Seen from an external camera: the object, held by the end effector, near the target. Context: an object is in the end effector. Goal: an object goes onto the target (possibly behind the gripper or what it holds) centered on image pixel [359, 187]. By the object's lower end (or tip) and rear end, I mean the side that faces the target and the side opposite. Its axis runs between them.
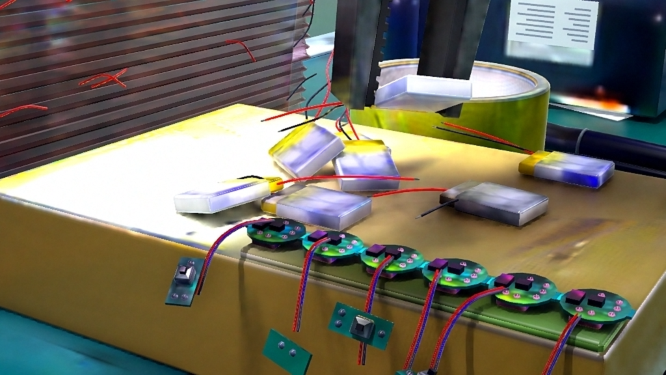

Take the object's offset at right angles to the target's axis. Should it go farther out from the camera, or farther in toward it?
Farther out from the camera, 26.9 mm.
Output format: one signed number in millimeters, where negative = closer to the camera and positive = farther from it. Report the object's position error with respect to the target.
-26.9
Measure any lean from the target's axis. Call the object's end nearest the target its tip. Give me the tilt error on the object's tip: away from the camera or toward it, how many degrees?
Toward the camera, 24°
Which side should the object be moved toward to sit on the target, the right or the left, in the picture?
right
